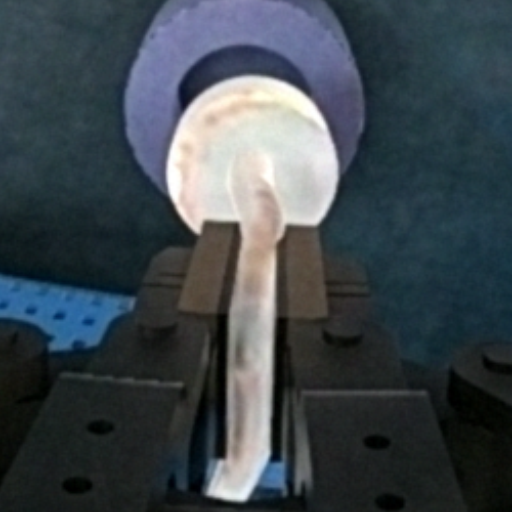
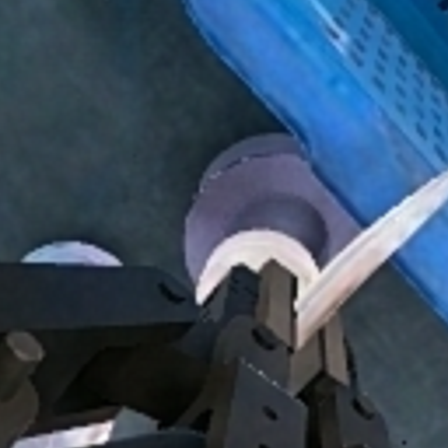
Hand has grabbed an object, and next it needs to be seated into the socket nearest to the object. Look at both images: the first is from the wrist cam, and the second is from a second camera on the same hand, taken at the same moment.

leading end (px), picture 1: (252,151)
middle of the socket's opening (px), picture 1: (243,113)
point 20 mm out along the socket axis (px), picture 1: (242,144)
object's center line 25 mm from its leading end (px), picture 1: (252,190)
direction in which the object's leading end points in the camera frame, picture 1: [-0.06, -0.20, 0.98]
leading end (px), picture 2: (262,283)
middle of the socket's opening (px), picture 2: (275,245)
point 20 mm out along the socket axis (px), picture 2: (275,265)
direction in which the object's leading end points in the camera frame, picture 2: [0.03, -0.41, 0.91]
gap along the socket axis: 31.7 mm
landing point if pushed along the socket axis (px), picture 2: (263,248)
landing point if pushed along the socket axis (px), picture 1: (253,101)
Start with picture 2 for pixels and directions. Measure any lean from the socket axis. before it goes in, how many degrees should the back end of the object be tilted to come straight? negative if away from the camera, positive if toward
+4°
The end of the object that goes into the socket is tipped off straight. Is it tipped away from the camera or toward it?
toward
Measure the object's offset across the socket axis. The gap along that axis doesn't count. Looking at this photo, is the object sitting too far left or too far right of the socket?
It's sitting too far left.
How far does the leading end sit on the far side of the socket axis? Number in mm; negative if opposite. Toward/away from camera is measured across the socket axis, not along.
1.1
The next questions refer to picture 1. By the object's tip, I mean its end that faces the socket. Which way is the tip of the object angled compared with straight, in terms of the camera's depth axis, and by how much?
Away from the camera, 5°
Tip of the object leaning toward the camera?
No
